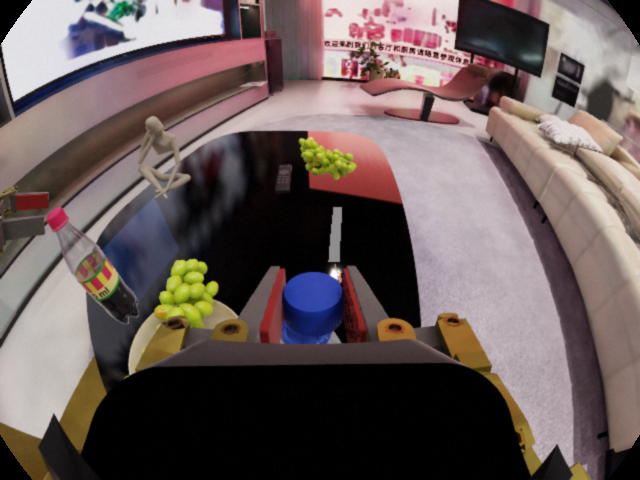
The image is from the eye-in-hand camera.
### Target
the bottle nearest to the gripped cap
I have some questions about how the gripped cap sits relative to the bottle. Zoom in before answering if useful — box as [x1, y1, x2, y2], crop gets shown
[270, 270, 400, 400]
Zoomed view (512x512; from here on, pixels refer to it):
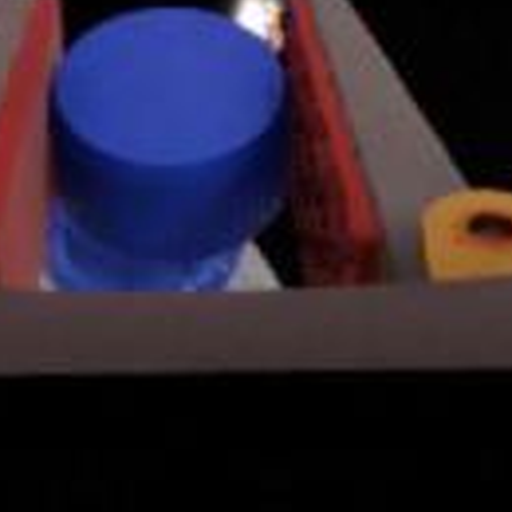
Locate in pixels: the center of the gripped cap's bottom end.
(172, 169)
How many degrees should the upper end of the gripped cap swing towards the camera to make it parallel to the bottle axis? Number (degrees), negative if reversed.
+12
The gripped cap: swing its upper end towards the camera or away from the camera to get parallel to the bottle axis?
towards
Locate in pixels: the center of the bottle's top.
(133, 176)
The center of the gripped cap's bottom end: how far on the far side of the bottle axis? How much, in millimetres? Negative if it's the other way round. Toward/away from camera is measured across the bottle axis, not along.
-5.2
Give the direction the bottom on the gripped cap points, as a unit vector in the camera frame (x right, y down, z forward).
[0.00, 0.84, 0.54]
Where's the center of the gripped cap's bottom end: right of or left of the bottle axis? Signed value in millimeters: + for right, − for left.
+5.1
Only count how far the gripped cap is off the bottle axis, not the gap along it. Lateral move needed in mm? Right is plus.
-5.1 mm
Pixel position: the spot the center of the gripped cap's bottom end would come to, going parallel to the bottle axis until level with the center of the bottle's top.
(174, 206)
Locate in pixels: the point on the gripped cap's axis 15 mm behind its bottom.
(169, 86)
